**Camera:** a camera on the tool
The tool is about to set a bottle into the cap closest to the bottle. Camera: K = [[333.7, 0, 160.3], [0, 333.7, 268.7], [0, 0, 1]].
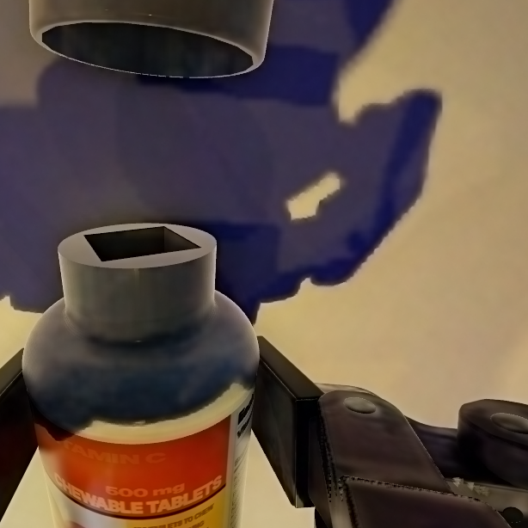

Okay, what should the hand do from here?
Tilt the bottle's rear end 6.2° left, pivoting on its leading end. Shift the bottle 2.2 mm to the near side. Then push it straight in.
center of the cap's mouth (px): (149, 56)
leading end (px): (138, 240)
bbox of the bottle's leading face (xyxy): [57, 223, 216, 268]
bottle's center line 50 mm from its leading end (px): (145, 414)
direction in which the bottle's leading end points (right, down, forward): [-0.02, -0.93, -0.36]
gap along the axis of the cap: 35.2 mm
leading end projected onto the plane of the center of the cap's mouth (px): (150, 59)
